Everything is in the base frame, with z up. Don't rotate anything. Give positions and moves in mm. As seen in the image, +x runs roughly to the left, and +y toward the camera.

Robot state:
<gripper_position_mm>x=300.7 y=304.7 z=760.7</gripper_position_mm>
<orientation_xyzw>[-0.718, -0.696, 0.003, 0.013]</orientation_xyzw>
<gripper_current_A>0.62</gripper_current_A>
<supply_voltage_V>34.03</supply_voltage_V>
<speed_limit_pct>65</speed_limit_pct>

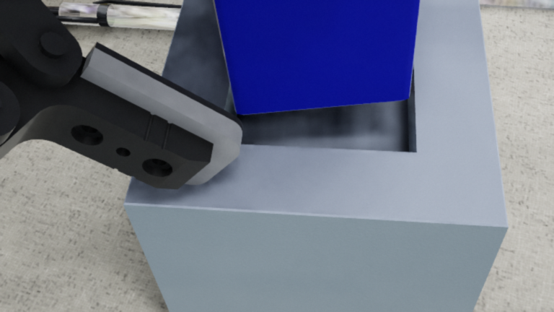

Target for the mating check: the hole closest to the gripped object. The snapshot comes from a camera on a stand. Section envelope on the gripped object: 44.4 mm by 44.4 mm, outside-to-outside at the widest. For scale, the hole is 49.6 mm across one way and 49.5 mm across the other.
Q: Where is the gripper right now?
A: x=300.7 y=304.7 z=760.7
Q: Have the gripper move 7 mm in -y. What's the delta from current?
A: x=0.0 y=-7.0 z=0.0
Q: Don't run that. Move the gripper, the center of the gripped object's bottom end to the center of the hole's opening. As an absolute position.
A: x=298.9 y=312.6 z=758.3
